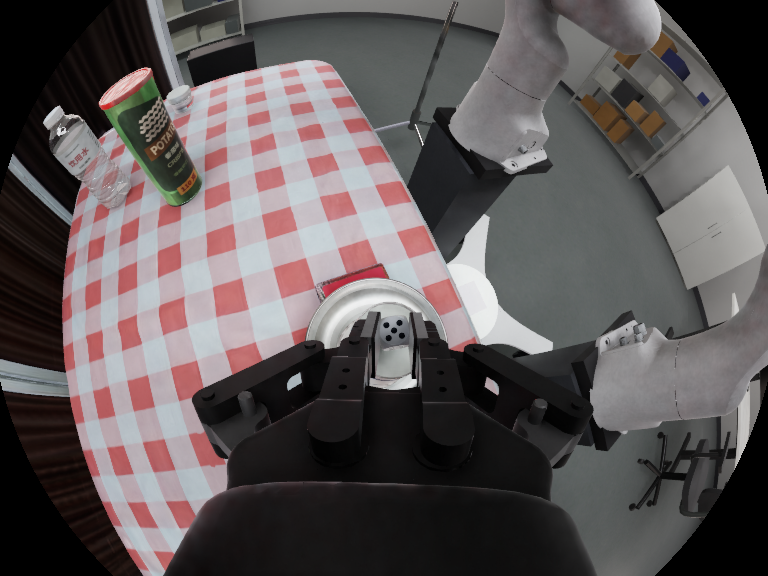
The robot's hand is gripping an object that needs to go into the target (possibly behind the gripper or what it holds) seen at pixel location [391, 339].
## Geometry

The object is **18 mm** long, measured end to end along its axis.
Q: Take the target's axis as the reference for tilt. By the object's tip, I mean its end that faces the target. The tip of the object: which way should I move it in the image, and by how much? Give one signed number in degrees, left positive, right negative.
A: 12°
